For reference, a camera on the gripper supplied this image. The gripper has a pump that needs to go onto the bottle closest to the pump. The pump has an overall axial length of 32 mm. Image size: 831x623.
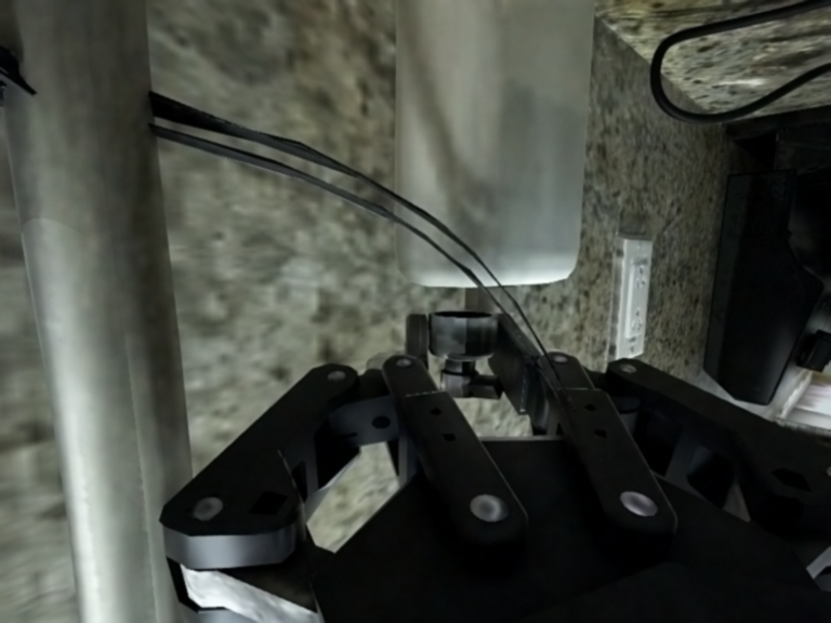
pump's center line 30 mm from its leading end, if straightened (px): (459, 392)
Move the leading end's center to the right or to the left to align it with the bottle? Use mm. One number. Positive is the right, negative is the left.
10.2
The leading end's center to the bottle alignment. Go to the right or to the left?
right
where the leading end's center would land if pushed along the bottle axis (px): (463, 309)
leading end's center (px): (462, 312)
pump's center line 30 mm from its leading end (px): (458, 392)
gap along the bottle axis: 1.3 mm
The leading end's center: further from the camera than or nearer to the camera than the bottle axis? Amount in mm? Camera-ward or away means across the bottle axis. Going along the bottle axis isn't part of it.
Can't tell exactly from this view: somewhere between 12.0 mm nearer and 2.0 mm further. I'd look again from closer, or from another side.
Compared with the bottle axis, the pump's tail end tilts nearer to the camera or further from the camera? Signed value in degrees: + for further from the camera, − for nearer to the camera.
0
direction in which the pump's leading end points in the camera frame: [0.04, -0.99, -0.13]
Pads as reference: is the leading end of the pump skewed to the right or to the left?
right
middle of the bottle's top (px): (491, 309)
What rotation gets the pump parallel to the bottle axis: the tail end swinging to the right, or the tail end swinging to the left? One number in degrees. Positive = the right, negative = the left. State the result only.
1
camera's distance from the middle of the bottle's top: 16.4 cm
